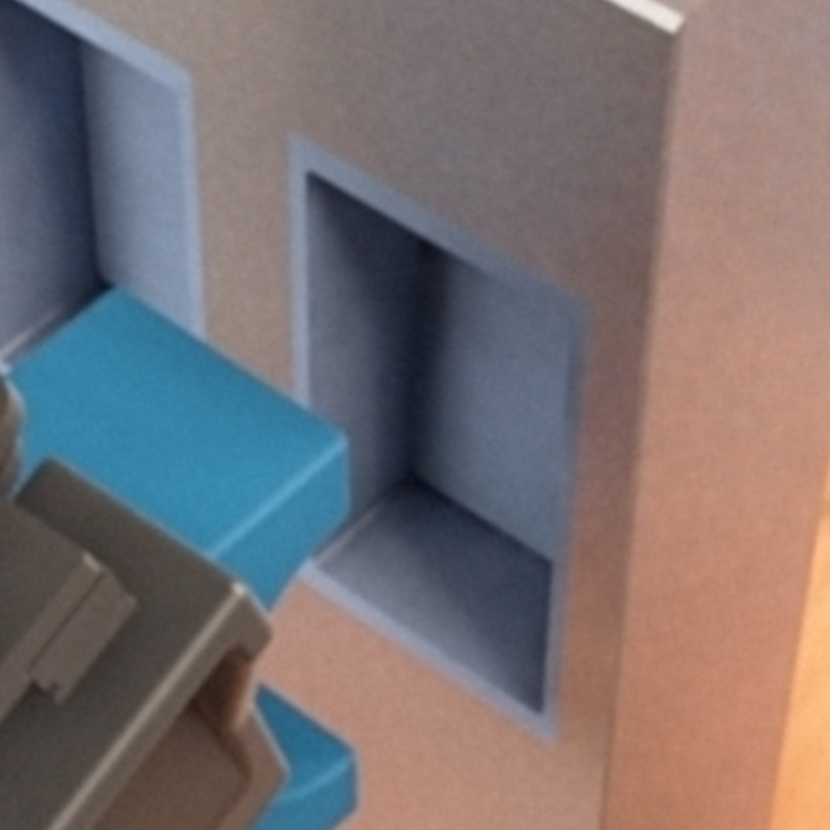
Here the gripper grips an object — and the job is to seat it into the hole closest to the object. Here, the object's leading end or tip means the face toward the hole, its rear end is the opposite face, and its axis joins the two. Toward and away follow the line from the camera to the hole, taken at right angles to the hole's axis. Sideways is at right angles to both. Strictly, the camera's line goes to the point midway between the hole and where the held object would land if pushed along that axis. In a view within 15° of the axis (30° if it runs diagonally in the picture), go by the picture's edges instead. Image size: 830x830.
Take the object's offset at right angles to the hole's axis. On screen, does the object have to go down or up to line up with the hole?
Down
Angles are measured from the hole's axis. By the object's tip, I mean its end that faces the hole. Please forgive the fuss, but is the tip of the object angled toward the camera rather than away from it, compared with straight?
Yes
